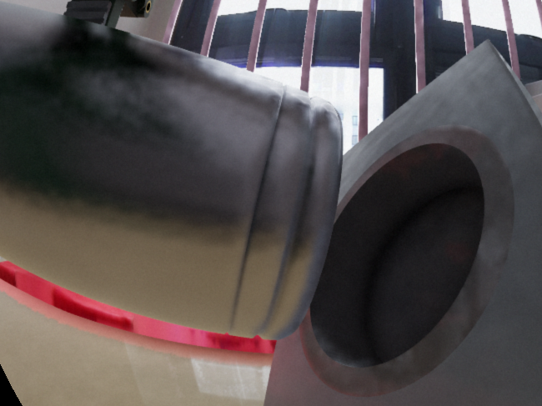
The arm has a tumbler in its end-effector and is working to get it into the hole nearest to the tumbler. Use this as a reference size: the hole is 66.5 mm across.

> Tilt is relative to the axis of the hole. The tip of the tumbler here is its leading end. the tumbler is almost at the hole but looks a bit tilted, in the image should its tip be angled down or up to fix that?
its tip should be angled down.
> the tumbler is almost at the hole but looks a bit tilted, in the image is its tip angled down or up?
its tip is angled up.
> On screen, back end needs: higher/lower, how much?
Higher, 17°
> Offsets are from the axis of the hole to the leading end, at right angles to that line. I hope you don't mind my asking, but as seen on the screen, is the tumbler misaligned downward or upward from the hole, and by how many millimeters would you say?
Downward, 5 mm
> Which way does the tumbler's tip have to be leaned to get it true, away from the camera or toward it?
Away
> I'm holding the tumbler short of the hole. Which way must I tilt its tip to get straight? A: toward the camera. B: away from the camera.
B
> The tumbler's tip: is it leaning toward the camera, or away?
toward
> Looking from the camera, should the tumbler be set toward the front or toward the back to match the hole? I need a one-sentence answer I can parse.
It should be set toward the front.
